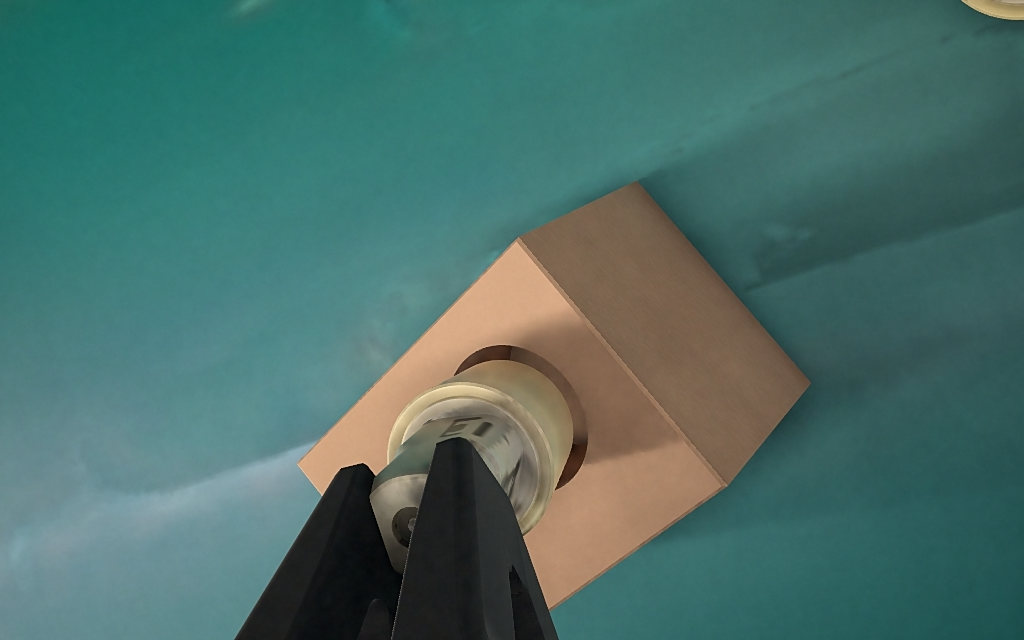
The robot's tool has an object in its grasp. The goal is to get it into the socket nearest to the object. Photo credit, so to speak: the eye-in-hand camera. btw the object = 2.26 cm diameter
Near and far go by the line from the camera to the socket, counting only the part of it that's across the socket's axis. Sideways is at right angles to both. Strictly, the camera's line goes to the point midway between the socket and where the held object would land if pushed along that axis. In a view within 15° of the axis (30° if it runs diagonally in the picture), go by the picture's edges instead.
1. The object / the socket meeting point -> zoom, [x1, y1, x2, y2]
[390, 220, 730, 560]
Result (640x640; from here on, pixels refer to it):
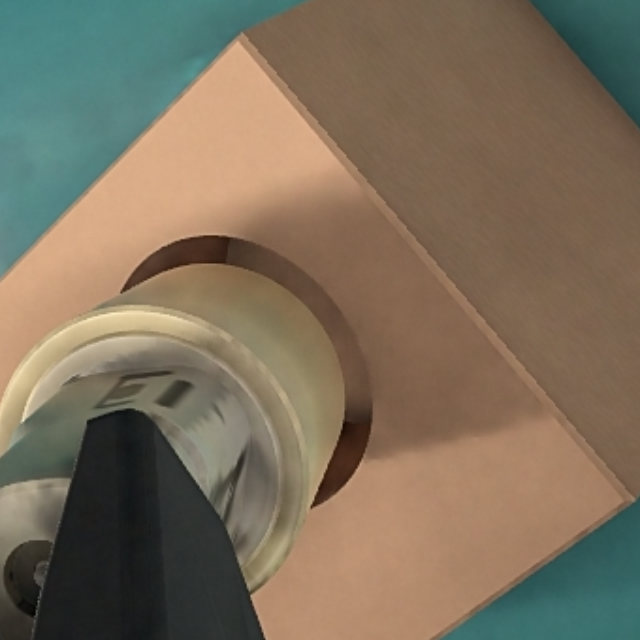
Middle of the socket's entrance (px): (237, 377)
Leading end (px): (219, 388)
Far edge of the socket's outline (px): (143, 447)
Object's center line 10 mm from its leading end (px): (184, 426)
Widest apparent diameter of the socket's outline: 302 px
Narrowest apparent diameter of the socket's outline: 237 px
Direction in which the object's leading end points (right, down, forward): [0.24, -0.18, 0.95]
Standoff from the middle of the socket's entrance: 5.4 mm
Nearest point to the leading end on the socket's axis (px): (203, 403)
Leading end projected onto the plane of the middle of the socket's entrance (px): (252, 363)
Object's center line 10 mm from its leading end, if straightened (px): (152, 438)
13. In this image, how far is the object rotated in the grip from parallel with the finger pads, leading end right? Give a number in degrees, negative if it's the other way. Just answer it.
+3
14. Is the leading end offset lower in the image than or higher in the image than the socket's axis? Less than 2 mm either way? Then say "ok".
ok
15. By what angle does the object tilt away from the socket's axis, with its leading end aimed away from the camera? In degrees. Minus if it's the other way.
+16
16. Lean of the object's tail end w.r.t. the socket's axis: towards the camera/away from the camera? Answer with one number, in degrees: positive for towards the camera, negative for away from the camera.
+16
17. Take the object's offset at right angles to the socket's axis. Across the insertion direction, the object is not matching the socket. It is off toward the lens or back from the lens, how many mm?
Toward the lens, 2.1 mm.
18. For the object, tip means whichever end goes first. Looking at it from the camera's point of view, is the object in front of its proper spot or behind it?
front
